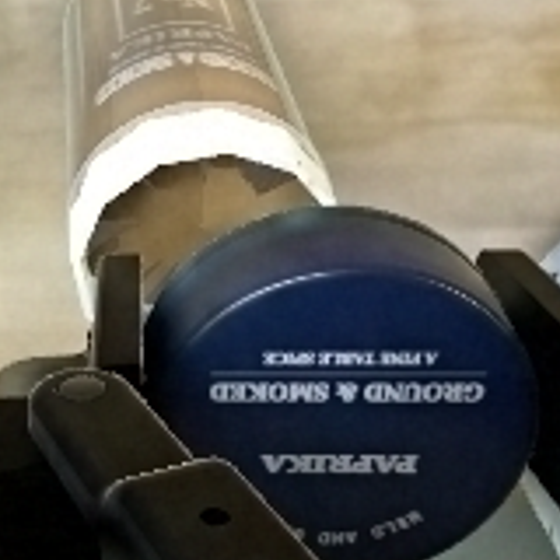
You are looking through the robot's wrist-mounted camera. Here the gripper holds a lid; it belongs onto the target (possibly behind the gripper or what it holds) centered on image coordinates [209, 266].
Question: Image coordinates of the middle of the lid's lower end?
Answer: (318, 367)
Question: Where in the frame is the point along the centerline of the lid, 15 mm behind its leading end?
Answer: (339, 433)
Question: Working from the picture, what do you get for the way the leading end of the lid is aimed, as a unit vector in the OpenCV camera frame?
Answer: [0.03, -0.42, 0.91]
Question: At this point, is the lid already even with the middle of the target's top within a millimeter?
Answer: no
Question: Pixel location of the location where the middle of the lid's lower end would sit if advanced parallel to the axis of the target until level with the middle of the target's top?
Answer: (279, 252)
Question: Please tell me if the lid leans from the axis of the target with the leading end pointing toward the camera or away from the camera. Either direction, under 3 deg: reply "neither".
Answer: away
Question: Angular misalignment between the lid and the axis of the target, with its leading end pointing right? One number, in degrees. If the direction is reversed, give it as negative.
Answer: 1
